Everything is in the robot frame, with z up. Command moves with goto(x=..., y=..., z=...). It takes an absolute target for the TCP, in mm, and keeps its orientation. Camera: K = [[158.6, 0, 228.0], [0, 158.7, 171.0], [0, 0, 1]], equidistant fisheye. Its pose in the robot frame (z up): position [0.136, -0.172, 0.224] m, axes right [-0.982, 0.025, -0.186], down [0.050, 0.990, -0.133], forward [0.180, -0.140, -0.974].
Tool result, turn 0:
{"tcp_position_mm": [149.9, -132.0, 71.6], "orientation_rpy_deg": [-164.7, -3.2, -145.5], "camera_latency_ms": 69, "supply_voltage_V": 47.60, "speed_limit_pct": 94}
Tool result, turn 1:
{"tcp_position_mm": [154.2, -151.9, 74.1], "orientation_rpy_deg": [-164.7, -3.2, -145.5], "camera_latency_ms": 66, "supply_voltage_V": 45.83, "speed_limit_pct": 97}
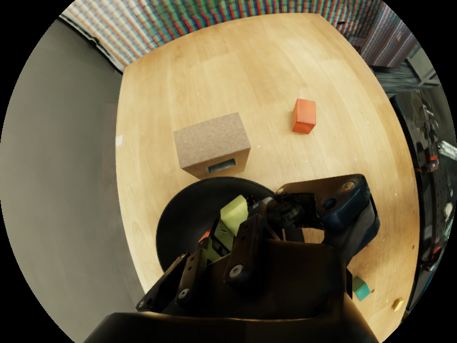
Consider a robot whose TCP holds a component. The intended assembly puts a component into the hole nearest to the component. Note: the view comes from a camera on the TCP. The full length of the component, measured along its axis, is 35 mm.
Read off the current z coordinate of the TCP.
74.1 mm
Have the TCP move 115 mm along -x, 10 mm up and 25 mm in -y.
goto(x=39.2, y=-176.9, z=84.1)
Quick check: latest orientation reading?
[-164.7, -3.2, -145.5]
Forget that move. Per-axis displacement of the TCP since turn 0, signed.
[4.3, -19.9, 2.5]
